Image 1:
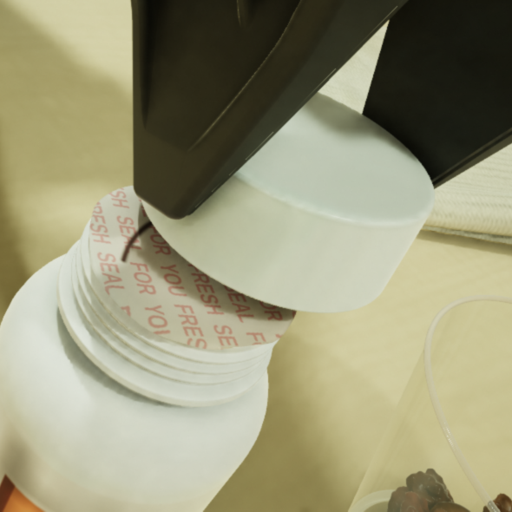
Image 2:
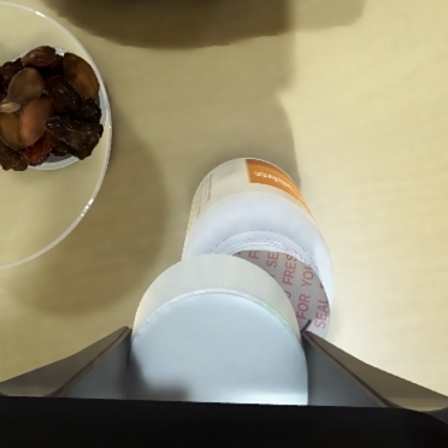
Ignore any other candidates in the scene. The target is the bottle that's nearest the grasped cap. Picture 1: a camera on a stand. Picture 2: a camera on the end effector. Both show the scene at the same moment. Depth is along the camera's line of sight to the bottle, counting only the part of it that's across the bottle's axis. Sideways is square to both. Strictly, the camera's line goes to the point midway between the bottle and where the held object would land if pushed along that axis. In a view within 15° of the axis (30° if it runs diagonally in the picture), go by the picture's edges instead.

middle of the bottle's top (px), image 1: (198, 259)
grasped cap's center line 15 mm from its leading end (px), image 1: (300, 146)
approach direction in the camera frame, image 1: [-0.37, 0.74, 0.56]
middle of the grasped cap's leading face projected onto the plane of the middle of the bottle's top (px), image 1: (250, 243)
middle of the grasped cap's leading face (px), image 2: (215, 336)
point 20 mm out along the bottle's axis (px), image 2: (268, 359)
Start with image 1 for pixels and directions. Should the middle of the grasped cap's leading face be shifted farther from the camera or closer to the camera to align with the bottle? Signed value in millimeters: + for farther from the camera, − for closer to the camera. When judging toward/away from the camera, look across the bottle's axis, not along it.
-11.6
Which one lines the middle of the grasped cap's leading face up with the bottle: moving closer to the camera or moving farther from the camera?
closer
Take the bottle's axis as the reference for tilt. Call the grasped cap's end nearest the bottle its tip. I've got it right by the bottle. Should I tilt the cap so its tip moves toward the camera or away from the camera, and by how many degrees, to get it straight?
Tip away from the camera, 2°
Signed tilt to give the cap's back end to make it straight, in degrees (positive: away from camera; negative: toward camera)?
-2°
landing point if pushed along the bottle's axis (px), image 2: (215, 325)
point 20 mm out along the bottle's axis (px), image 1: (252, 164)
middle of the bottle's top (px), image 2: (261, 315)
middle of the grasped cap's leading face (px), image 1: (264, 220)
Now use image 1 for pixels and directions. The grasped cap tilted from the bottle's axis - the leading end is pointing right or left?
right
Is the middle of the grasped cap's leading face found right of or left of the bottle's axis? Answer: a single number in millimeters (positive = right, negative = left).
6.1
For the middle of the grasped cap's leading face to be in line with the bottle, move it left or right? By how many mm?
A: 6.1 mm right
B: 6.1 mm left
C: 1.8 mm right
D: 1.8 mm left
B
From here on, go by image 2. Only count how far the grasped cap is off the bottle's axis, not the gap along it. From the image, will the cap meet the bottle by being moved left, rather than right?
No
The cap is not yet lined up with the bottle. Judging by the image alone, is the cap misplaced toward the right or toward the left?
Toward the left
